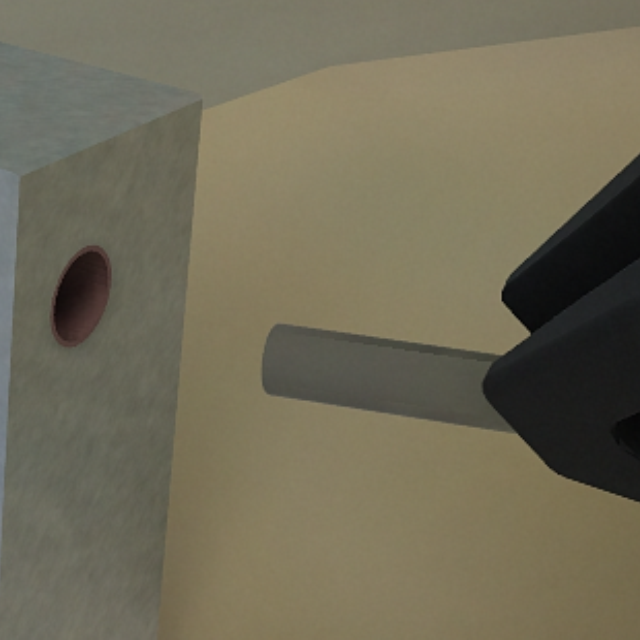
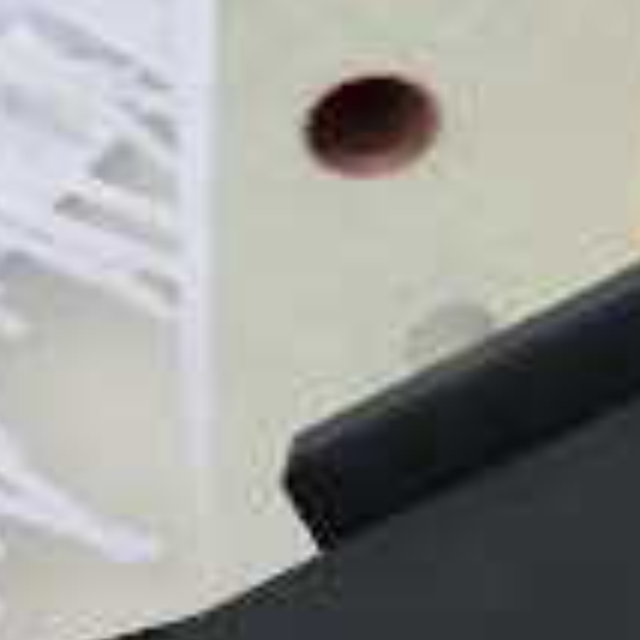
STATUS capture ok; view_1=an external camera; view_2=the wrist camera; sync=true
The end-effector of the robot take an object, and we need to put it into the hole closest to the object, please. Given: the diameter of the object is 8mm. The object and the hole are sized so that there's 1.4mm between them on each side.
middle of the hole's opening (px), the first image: (81, 296)
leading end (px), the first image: (271, 358)
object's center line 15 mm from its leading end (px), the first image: (405, 378)
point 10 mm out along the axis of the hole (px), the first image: (154, 320)
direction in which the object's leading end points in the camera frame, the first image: [-0.91, -0.12, 0.39]
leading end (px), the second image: (447, 338)
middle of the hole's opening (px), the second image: (371, 126)
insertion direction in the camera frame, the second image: [-0.20, -0.79, 0.58]
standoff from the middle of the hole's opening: 23.5 mm
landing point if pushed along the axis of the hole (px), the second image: (404, 136)
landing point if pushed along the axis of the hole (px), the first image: (95, 300)
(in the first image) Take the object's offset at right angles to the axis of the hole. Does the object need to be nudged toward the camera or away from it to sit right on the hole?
Toward it
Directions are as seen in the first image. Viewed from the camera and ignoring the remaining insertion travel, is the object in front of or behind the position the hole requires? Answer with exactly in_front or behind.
behind
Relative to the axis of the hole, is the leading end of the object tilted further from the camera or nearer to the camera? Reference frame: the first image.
nearer
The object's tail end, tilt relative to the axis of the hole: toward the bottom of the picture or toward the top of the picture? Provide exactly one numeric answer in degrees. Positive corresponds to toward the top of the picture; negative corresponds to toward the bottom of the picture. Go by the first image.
10
